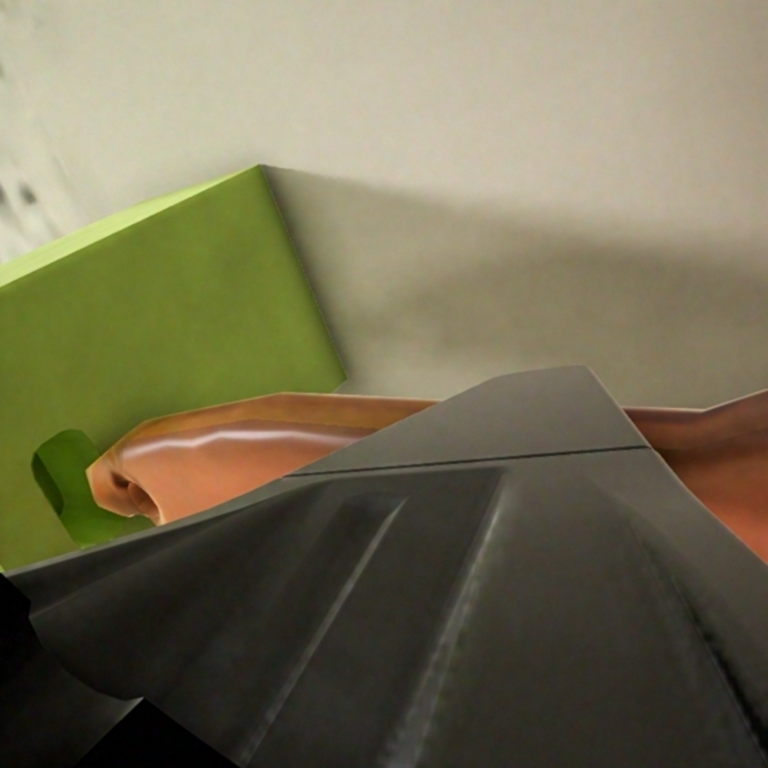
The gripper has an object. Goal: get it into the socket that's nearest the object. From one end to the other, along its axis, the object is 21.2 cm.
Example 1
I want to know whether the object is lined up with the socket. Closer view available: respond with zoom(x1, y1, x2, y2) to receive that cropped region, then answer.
zoom(0, 300, 340, 640)
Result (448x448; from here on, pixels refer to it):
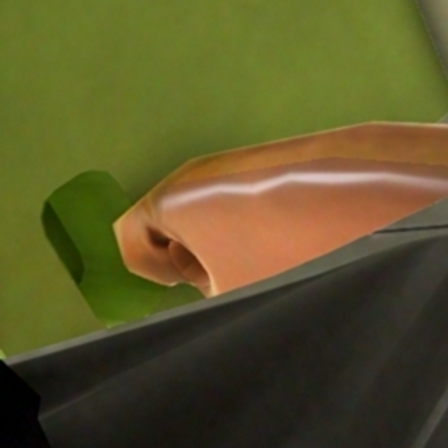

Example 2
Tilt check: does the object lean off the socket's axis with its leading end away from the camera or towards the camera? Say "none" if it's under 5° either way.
none

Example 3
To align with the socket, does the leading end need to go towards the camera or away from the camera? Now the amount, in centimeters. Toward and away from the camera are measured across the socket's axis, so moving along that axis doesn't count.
Towards, 0.25 cm

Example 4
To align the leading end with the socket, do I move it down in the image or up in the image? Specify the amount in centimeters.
Down, 0.33 cm

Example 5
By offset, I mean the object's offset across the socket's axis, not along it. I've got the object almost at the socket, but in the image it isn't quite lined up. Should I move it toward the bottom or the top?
bottom

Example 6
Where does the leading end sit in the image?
(128, 228)

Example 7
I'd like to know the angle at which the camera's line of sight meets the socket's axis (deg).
30°

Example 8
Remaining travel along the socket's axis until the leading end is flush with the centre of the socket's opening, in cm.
0.04 cm

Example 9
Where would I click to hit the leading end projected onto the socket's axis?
(109, 250)

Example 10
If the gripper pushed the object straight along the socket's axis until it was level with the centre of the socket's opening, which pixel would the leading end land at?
(127, 228)

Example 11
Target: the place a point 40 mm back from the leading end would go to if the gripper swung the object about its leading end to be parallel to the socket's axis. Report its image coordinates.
(312, 241)

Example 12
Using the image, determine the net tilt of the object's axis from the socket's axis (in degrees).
1°
